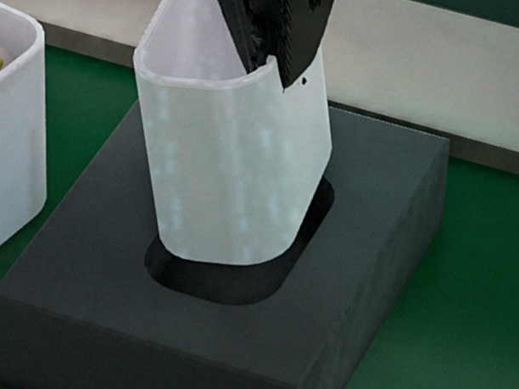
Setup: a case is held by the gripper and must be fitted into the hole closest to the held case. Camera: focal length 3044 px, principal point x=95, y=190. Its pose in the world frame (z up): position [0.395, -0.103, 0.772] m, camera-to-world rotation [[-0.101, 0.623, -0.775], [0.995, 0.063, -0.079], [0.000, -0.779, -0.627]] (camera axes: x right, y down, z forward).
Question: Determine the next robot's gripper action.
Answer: Tilt the case's upper end 8° to the right, pivoting on its bottom. Turn it 7° clockwise, as seen from its upper end. Move the case 1 mm to the left and 6 mm nearer to the camera. Then guide it straight in.
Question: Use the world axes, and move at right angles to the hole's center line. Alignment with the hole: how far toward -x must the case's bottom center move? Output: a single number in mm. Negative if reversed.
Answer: -6
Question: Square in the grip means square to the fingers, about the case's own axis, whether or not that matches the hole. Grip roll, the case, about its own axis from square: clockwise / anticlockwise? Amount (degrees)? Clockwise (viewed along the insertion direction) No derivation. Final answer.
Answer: 7° anticlockwise
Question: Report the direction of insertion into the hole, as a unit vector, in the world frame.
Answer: [0.00, 0.00, -1.00]
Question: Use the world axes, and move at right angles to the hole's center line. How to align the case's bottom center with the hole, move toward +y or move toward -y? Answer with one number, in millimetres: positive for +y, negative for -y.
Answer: -1
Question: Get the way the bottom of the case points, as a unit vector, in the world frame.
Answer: [0.02, 0.13, -0.99]
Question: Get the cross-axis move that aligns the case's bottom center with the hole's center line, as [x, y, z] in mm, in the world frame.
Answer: [5.8, -0.8, 0.0]
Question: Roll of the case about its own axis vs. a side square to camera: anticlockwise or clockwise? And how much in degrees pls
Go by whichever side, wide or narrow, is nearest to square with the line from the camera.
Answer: 20° clockwise
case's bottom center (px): x=247, y=194
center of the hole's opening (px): x=240, y=227
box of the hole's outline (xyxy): [145, 153, 333, 305]
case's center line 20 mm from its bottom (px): x=236, y=110
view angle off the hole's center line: 51°
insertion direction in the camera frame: [0.00, 0.78, 0.63]
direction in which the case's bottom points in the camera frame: [0.13, 0.80, 0.59]
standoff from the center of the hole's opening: 4 mm
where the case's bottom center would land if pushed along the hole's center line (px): x=246, y=208
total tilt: 8°
